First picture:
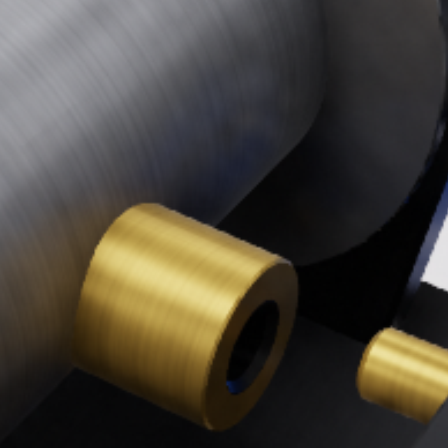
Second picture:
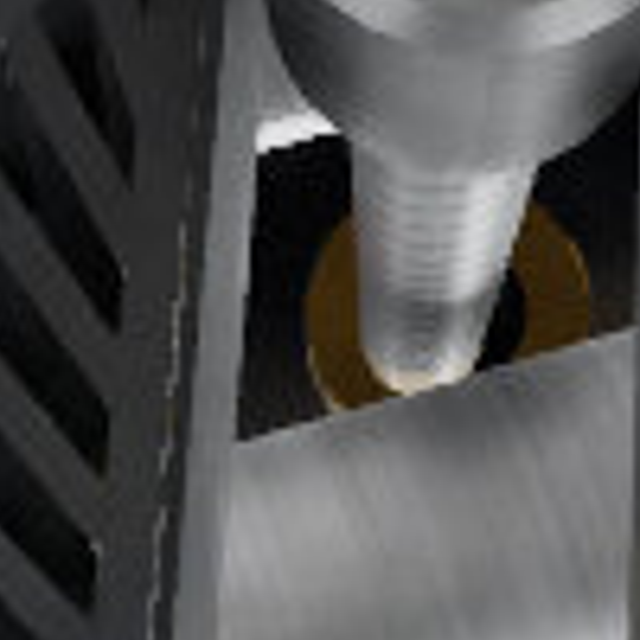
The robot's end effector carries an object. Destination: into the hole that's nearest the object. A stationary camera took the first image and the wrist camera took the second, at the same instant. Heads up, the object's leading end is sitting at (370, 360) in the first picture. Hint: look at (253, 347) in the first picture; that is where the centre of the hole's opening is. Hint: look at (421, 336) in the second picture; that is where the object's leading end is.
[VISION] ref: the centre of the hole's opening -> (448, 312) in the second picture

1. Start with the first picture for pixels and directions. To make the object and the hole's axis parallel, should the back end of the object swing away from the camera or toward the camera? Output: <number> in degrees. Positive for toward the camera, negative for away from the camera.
-1.2
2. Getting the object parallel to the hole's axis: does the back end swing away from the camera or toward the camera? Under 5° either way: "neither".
neither
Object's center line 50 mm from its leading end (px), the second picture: (430, 260)
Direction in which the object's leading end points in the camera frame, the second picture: [-0.04, 0.15, 0.99]
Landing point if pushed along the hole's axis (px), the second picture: (418, 360)
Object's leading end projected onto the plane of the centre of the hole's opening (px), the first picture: (267, 313)
